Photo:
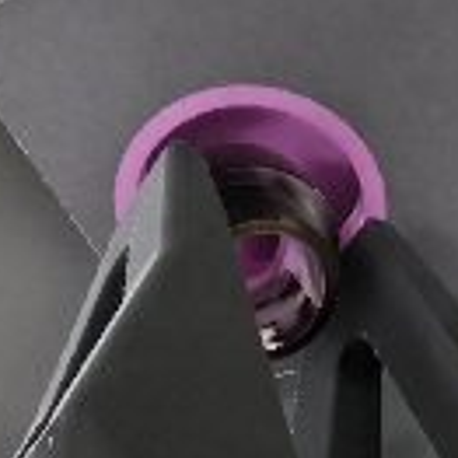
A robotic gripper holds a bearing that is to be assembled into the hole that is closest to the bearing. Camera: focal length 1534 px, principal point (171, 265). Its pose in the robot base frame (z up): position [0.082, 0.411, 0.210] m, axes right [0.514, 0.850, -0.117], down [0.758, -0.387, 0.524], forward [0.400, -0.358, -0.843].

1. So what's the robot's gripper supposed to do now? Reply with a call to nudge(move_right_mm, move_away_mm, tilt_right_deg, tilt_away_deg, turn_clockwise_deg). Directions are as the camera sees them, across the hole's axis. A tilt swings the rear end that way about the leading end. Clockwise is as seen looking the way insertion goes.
nudge(2.0, -0.5, -15, 12, 0)
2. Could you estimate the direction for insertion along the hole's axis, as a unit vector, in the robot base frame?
[0.00, 0.00, -1.00]
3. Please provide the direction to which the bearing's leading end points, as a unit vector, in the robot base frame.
[0.00, -0.33, -0.95]
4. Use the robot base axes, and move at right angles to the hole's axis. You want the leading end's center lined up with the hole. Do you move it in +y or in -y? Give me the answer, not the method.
+y
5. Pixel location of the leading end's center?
(229, 234)
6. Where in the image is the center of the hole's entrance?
(248, 209)
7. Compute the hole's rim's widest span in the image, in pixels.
230
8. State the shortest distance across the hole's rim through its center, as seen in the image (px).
198
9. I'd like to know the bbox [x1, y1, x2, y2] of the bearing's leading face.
[132, 140, 323, 323]
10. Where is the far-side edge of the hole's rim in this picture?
(233, 303)
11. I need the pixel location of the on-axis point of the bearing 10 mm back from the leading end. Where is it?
(245, 263)
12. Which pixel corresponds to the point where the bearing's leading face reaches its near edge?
(238, 140)
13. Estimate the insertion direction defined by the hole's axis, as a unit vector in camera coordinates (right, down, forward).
[0.12, -0.52, 0.84]
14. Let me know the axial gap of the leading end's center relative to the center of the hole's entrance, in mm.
6
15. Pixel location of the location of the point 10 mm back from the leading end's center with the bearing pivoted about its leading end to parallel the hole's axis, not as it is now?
(221, 276)
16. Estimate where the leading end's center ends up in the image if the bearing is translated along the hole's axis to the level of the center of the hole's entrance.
(233, 210)
